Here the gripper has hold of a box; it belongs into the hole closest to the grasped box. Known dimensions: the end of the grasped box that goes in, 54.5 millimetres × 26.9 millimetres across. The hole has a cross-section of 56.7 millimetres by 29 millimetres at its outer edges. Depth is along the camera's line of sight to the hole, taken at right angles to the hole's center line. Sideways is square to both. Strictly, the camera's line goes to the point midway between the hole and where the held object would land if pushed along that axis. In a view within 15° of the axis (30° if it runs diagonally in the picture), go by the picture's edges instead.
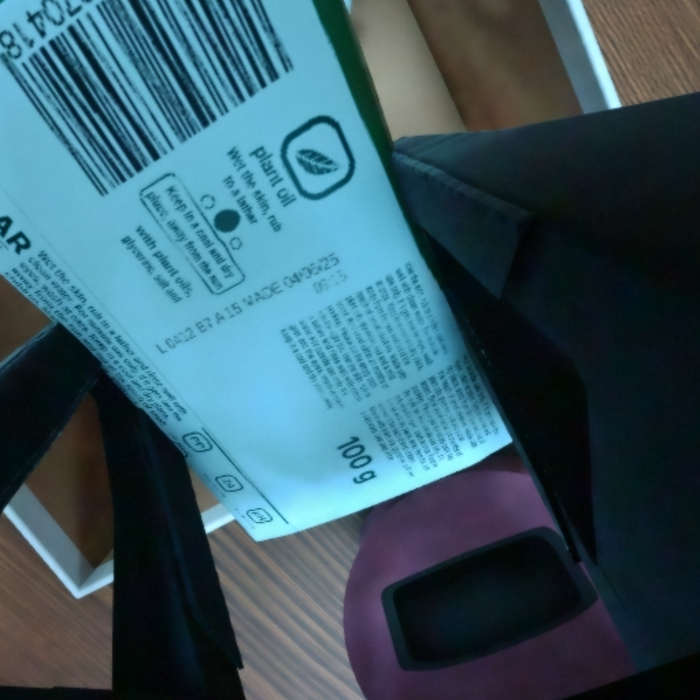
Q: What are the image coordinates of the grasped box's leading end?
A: (373, 464)
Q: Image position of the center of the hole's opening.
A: (480, 598)
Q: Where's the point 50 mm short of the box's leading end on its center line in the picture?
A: (240, 250)
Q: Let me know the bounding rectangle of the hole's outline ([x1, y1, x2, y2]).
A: [392, 536, 582, 661]
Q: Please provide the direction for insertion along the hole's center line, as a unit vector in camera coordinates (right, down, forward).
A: [0.39, 0.58, 0.72]
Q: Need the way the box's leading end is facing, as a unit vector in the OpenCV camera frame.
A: [0.45, 0.70, 0.56]
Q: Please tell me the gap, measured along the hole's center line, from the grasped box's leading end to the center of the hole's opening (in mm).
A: 86 mm
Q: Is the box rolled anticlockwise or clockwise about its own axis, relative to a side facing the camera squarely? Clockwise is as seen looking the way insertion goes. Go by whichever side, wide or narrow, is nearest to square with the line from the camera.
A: clockwise
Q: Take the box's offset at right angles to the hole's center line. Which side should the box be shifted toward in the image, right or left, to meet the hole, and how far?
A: Right, 6 mm
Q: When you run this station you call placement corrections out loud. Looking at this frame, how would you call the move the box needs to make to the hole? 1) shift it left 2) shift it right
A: 2
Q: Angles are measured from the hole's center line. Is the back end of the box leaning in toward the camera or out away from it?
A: away
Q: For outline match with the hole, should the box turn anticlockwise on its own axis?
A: yes
